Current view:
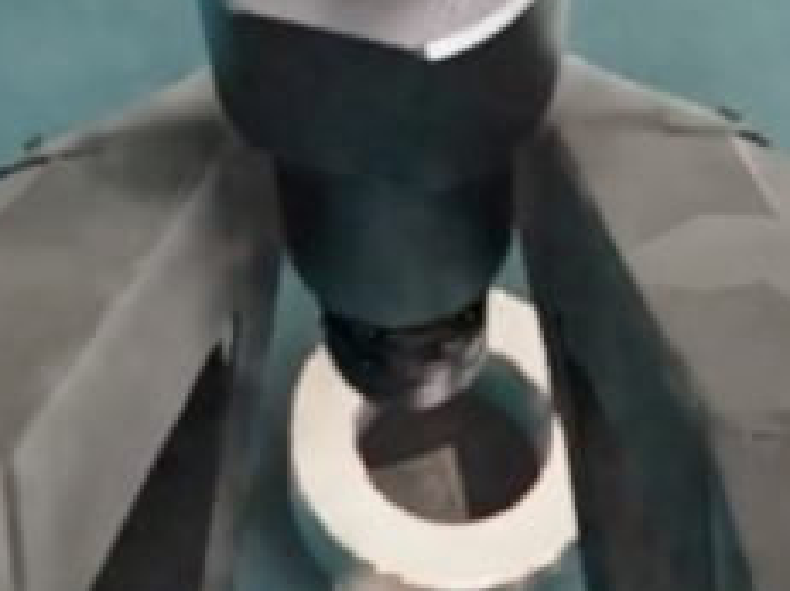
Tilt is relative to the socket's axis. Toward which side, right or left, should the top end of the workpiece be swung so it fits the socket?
right
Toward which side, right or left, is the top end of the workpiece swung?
left
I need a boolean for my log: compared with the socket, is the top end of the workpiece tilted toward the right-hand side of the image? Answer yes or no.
no
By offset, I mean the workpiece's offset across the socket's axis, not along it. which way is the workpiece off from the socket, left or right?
left
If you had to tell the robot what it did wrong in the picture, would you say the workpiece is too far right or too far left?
I'd say it's too far left.
